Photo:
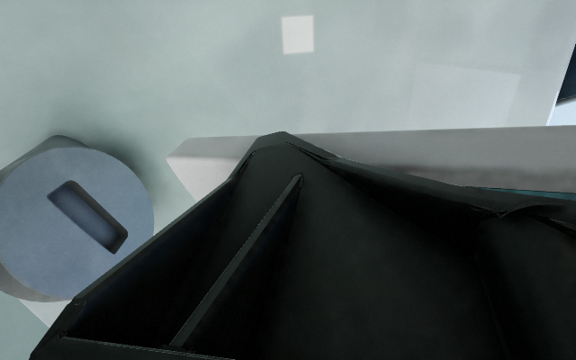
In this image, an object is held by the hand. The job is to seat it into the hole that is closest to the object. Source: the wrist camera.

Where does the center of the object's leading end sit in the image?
(202, 185)
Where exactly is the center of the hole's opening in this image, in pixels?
(92, 217)
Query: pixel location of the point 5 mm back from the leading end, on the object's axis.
(208, 186)
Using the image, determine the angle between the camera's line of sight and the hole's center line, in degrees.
34°
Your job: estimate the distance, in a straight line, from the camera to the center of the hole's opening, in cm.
23.0 cm
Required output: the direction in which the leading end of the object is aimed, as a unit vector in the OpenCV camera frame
[-0.85, -0.06, 0.53]
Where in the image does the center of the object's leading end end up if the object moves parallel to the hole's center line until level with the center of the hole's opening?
(86, 218)
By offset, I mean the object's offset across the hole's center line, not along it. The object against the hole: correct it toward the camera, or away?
away
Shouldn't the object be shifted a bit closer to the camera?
No
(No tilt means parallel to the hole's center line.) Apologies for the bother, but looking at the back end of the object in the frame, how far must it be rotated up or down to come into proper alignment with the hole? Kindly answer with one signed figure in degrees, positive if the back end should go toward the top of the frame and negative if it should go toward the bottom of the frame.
+15°
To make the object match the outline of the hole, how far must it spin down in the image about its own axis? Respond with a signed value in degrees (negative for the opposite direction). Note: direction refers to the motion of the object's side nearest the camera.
-5
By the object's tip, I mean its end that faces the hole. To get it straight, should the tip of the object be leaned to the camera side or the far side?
Lean it 15° to the camera side.
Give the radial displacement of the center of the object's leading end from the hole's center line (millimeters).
4 mm
